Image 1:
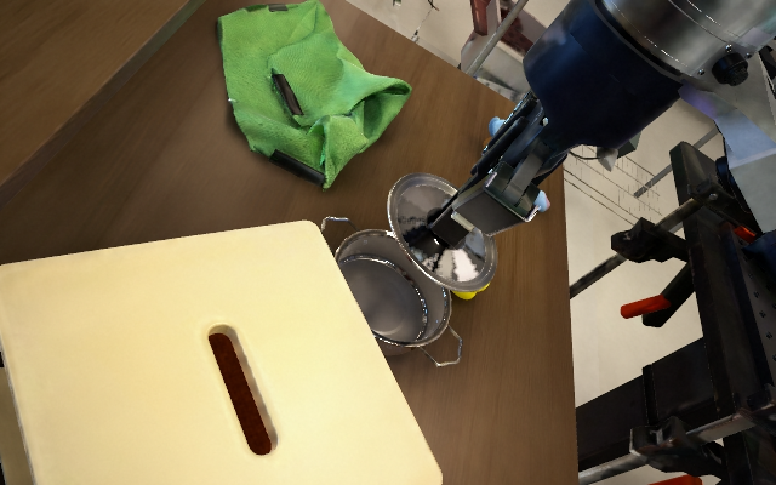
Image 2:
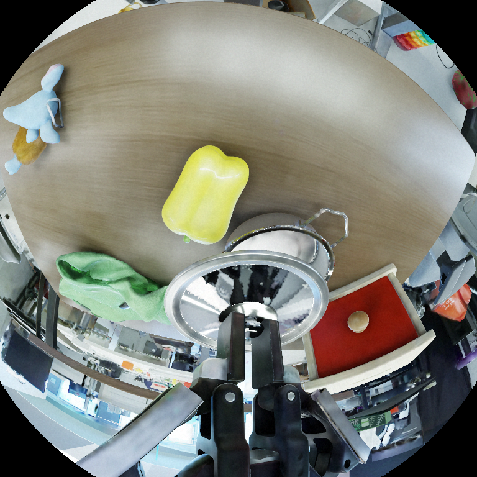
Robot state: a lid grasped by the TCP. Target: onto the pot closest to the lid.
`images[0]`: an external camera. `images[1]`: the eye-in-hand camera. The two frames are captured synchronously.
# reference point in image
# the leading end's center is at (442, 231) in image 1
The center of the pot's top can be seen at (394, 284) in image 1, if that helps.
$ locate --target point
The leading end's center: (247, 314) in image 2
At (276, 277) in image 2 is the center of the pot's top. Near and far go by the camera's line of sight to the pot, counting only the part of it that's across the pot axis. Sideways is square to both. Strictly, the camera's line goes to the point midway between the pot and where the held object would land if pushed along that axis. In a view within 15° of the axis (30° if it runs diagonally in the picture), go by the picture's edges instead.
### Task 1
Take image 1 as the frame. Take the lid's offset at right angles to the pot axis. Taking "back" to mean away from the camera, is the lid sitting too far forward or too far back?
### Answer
too far back
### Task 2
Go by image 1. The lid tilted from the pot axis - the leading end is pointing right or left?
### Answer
left
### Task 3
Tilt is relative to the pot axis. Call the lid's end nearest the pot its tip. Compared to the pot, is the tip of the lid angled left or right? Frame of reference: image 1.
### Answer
Left.
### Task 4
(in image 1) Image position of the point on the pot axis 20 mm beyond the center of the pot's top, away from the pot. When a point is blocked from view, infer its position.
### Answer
(407, 270)
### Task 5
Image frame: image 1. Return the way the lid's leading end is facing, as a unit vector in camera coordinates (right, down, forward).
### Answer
[-0.54, 0.48, 0.69]
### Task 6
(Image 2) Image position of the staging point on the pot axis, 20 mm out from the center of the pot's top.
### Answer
(279, 297)
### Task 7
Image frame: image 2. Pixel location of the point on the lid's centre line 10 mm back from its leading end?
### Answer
(248, 328)
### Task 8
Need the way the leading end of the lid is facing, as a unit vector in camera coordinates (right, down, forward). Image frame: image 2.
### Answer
[-0.02, -0.53, 0.85]
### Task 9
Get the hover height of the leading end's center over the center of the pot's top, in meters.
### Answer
0.0441
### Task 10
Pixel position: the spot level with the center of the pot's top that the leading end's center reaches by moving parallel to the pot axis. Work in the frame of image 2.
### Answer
(247, 263)
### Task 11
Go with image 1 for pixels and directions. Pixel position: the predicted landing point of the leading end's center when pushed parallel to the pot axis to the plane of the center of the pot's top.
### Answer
(412, 263)
